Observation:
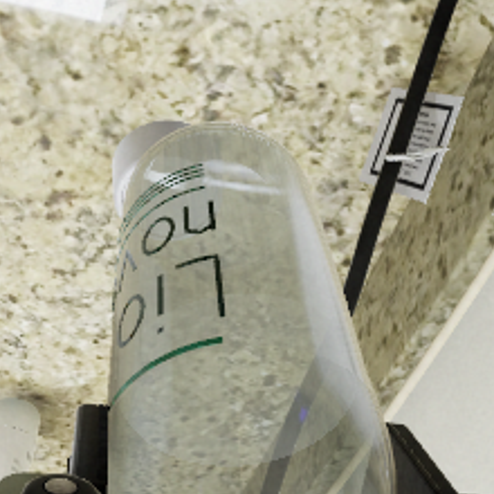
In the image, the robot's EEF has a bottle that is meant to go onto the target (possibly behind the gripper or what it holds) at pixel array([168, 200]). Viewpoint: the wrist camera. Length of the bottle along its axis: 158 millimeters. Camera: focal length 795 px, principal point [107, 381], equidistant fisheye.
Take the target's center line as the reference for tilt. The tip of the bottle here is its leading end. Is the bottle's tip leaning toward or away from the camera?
It's leaning away from the camera.
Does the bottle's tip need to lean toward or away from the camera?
It needs to lean toward the camera.
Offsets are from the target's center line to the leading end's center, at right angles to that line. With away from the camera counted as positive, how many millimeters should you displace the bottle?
3.3 mm
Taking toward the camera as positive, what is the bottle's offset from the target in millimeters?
3.3 mm
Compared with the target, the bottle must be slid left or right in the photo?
Left
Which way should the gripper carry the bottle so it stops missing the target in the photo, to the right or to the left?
It should carry it to the left.
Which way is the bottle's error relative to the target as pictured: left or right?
Right
